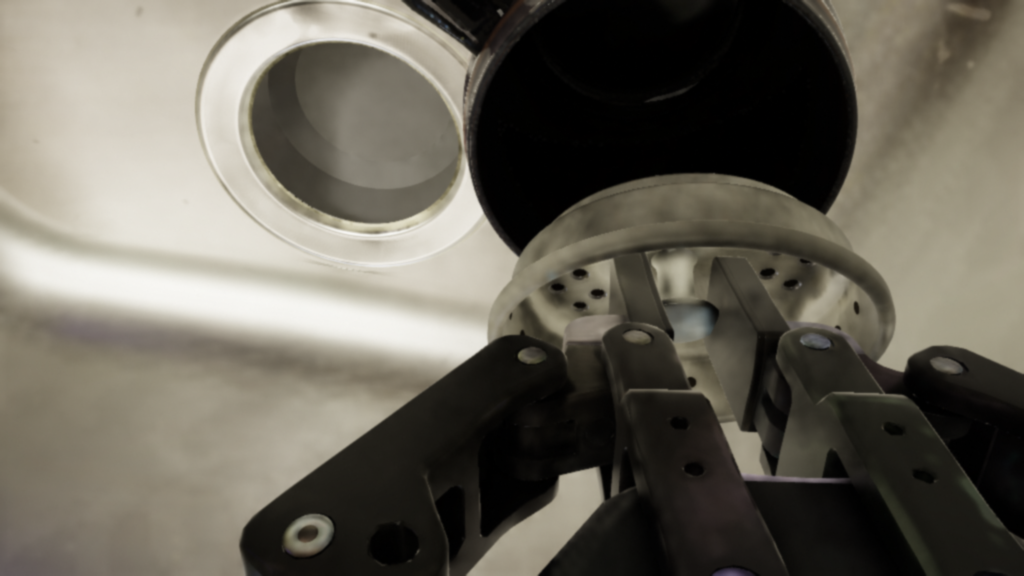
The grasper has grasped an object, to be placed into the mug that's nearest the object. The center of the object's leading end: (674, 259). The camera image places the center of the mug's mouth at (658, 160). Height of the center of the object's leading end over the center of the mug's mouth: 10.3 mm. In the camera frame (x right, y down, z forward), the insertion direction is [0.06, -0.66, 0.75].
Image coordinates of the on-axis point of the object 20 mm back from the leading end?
(680, 337)
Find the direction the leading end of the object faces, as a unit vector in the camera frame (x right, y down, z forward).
[0.05, -0.85, 0.53]
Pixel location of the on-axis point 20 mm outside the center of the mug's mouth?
(666, 213)
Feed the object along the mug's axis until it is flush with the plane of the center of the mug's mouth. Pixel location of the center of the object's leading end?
(670, 232)
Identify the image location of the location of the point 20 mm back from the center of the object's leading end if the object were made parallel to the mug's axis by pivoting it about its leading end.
(684, 320)
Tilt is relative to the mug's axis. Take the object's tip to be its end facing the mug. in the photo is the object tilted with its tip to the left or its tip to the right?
right
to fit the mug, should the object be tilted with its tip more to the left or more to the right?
left
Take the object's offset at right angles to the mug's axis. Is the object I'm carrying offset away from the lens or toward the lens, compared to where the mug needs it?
It's offset away from the lens.
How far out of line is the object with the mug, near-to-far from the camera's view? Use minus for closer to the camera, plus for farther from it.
+20.1 mm
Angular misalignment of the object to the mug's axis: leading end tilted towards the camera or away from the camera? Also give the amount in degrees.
towards, 17 deg
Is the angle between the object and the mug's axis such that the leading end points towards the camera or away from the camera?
towards
